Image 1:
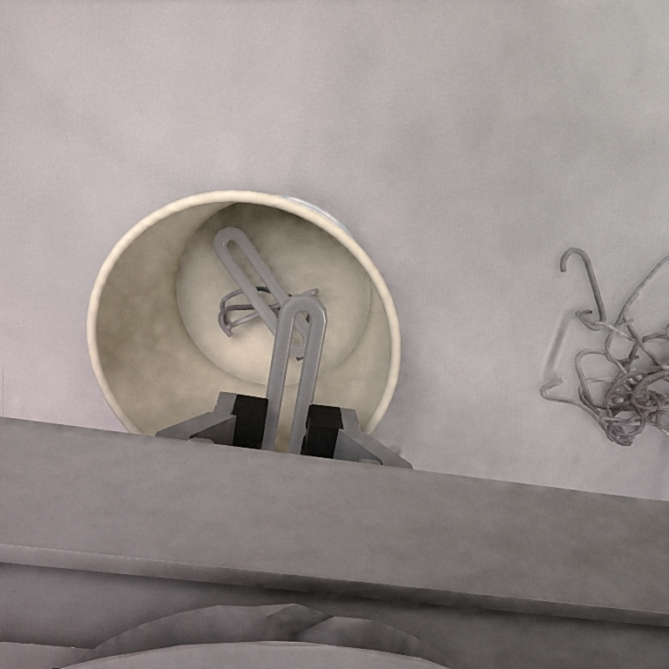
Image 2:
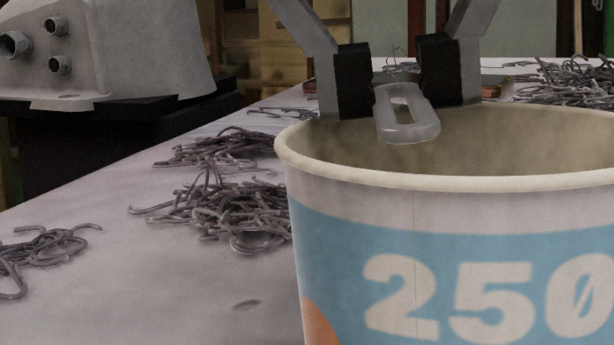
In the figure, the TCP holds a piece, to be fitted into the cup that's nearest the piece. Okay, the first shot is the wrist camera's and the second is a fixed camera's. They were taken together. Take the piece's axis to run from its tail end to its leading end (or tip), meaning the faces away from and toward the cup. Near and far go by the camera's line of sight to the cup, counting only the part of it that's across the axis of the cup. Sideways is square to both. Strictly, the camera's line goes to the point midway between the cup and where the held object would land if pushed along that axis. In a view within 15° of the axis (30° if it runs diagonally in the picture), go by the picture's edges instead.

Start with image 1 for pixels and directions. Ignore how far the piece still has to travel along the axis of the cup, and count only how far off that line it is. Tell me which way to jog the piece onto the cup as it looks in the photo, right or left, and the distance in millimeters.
Left, 17.3 millimeters
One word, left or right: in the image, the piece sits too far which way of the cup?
right
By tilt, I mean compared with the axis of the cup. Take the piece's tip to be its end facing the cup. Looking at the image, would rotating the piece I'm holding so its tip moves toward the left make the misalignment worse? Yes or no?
Yes
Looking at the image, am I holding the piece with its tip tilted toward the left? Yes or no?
Yes
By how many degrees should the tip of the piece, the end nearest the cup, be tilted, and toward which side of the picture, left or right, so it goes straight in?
5° to the right
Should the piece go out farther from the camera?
No
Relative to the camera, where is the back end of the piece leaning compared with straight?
Toward the camera
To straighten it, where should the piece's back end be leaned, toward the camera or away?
It should be leaned away from the camera.
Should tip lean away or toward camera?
toward
